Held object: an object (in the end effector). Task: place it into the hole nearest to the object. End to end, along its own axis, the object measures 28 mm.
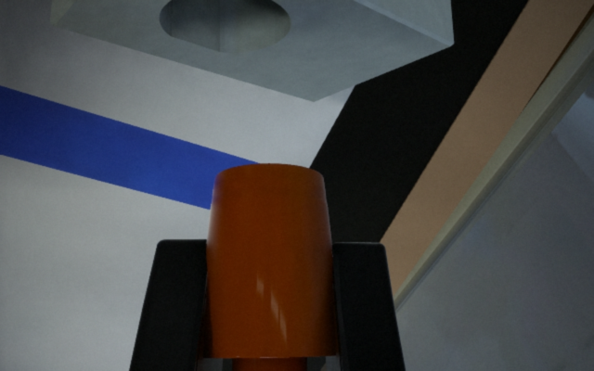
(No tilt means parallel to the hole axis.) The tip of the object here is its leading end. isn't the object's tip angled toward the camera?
no

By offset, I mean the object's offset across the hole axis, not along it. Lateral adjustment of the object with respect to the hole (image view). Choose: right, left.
Left
